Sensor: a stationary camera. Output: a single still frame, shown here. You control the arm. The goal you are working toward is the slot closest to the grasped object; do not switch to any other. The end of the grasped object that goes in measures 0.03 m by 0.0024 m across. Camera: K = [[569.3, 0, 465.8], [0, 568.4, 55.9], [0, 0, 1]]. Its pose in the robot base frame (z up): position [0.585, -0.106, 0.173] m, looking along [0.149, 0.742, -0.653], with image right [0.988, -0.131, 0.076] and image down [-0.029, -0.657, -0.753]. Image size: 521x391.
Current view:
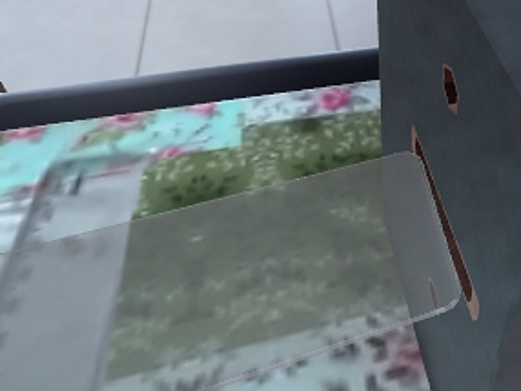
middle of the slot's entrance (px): [440, 213]
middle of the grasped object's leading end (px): [439, 220]
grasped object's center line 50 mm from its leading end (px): [137, 309]
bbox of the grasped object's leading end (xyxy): [418, 148, 464, 303]
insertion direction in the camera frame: [0.94, -0.16, 0.30]
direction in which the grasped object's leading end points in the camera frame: [0.95, -0.21, 0.23]
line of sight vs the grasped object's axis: 83°
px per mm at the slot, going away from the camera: 1.1
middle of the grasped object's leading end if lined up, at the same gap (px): [433, 214]
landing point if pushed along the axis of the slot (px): [446, 218]
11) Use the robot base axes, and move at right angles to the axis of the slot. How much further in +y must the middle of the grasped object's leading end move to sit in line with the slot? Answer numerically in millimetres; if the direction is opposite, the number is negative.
+3.3
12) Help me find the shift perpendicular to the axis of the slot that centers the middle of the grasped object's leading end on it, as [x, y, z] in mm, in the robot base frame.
[-0.7, 3.3, -3.1]
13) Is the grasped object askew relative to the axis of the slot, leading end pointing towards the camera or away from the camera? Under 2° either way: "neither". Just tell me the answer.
towards
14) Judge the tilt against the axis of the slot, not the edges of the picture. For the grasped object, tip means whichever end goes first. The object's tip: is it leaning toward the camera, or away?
toward
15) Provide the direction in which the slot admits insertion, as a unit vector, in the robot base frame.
[0.98, 0.20, 0.00]
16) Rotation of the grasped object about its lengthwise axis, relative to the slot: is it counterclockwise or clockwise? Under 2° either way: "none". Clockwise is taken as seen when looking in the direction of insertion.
clockwise
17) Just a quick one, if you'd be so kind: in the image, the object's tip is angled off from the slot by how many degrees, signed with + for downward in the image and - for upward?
-2°
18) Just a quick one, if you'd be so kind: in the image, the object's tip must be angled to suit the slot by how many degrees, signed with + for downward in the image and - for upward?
+2°
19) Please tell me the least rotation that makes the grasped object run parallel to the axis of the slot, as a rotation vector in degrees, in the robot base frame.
[-1, 5, 1]
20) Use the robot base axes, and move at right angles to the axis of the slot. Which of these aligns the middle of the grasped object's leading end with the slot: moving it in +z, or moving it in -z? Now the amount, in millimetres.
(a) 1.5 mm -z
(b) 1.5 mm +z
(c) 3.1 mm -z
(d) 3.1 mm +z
c
